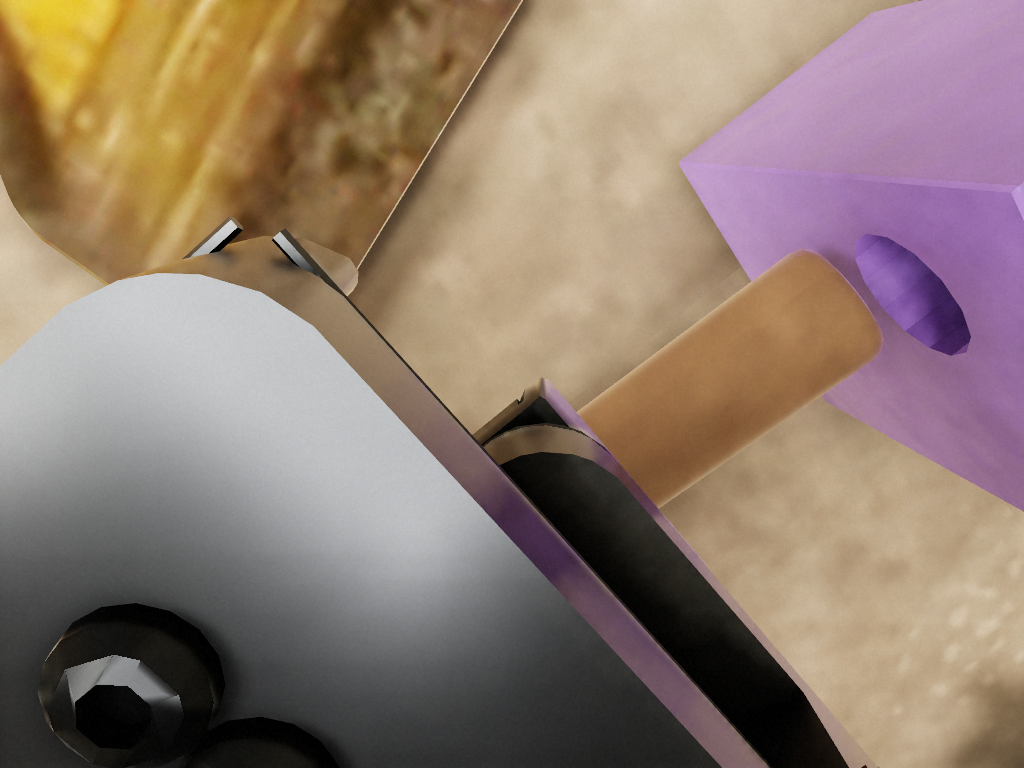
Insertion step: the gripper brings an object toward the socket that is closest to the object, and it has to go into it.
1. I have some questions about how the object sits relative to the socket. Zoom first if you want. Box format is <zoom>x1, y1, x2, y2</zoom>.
<zoom>504, 50, 1024, 570</zoom>
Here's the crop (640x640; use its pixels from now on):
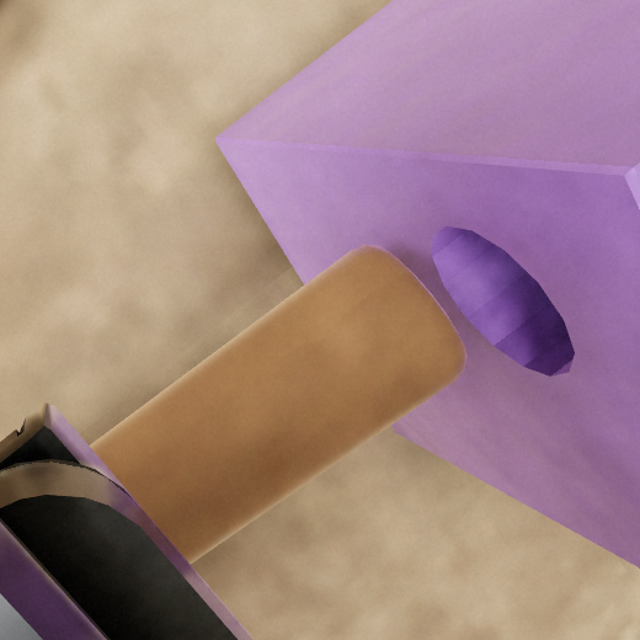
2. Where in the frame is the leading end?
(424, 299)
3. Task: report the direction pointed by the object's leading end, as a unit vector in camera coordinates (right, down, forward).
[0.78, -0.59, -0.22]
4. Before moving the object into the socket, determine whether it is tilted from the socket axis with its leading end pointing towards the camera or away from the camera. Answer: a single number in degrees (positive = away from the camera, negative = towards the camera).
-11
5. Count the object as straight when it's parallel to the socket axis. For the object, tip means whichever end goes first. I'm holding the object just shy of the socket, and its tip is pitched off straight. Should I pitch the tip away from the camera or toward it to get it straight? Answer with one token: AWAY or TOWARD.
AWAY
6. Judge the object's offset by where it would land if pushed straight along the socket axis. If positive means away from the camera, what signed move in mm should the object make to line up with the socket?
-6 mm
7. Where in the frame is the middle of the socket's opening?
(498, 302)
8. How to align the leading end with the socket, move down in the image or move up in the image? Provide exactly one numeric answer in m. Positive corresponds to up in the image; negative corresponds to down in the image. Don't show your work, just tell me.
-0.005
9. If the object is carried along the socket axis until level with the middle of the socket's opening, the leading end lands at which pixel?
(450, 279)
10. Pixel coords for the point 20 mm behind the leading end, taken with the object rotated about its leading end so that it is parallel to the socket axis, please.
(283, 406)
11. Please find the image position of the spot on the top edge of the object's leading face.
(375, 237)
